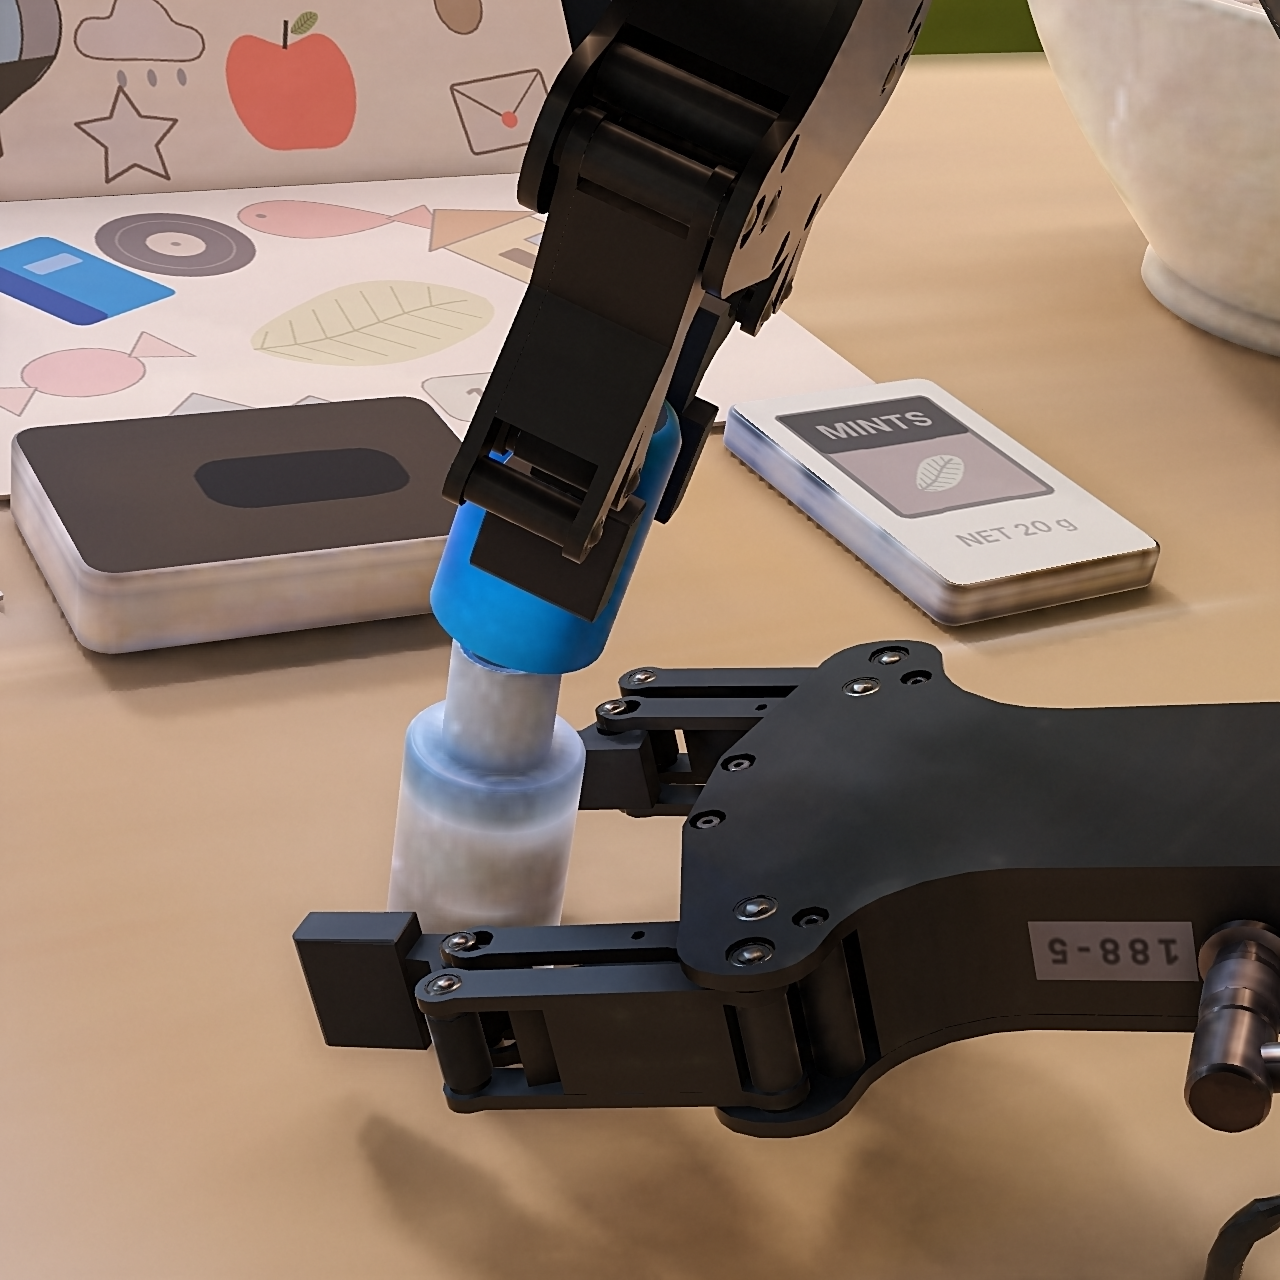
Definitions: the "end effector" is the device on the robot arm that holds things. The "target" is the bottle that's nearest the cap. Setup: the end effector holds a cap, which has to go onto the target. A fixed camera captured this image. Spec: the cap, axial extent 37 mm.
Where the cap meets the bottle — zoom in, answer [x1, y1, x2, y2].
[350, 500, 650, 800]
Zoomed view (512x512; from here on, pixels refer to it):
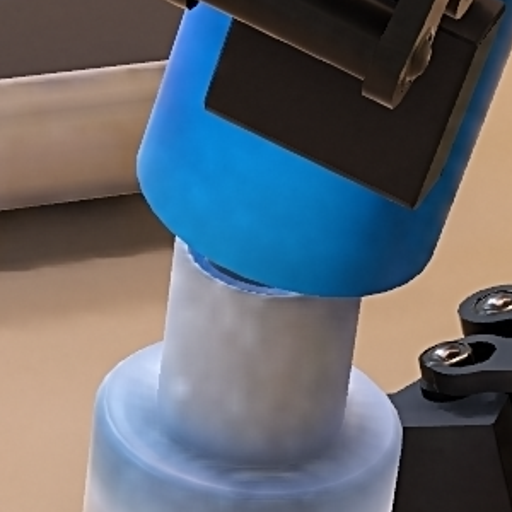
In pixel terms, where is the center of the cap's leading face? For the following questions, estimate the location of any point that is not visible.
(287, 199)
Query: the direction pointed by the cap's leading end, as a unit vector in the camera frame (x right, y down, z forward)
[-0.31, 0.78, 0.54]
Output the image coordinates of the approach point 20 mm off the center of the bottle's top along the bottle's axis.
(299, 38)
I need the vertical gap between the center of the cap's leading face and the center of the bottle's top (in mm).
2.9 mm
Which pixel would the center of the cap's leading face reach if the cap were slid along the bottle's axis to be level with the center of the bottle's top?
(283, 229)
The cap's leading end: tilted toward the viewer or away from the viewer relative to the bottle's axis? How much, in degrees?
away, 3°
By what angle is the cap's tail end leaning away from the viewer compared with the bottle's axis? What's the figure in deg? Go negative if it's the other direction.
-3
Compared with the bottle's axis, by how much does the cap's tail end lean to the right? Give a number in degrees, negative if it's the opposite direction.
10
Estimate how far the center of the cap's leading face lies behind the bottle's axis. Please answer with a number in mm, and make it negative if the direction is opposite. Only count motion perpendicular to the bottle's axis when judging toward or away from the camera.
3.5
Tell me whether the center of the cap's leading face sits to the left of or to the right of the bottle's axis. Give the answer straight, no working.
right
